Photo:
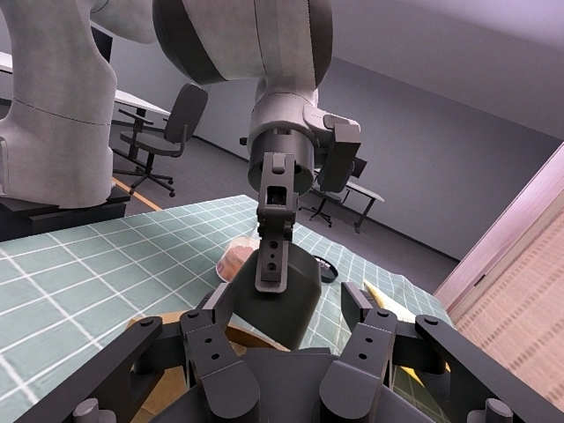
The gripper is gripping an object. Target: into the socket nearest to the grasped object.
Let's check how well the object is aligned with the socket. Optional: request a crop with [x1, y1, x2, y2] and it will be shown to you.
[140, 193, 370, 423]
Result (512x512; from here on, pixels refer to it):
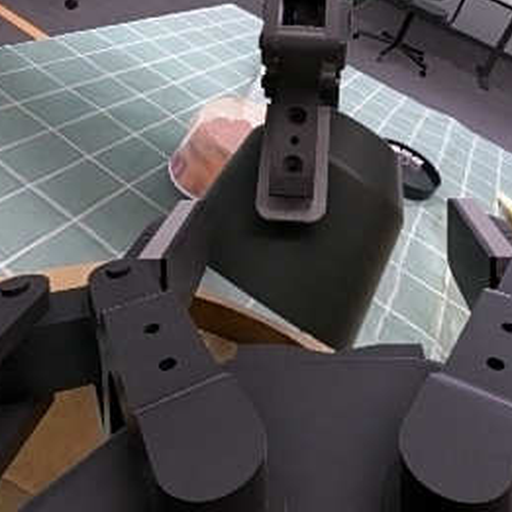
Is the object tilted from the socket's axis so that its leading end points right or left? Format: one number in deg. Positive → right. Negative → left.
-9
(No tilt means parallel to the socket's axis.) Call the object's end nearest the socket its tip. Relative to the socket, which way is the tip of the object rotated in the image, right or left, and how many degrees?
Left, 9 degrees
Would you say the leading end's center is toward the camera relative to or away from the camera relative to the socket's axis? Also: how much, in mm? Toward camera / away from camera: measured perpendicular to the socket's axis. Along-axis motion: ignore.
Unclear from this view: somewhere between 10 mm toward and 2 mm away. I'd look again from closer, or from another side.
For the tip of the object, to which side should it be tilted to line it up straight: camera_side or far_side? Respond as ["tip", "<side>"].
["tip", "far_side"]
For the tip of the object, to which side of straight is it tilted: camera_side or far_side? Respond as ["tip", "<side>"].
["tip", "camera_side"]
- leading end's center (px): (258, 293)
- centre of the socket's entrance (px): (242, 337)
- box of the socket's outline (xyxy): [140, 290, 343, 397]
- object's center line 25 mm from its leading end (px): (294, 230)
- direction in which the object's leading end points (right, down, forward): [-0.51, 0.76, -0.39]
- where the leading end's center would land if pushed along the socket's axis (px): (240, 337)
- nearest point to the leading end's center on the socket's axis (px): (259, 293)
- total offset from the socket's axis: 1 mm
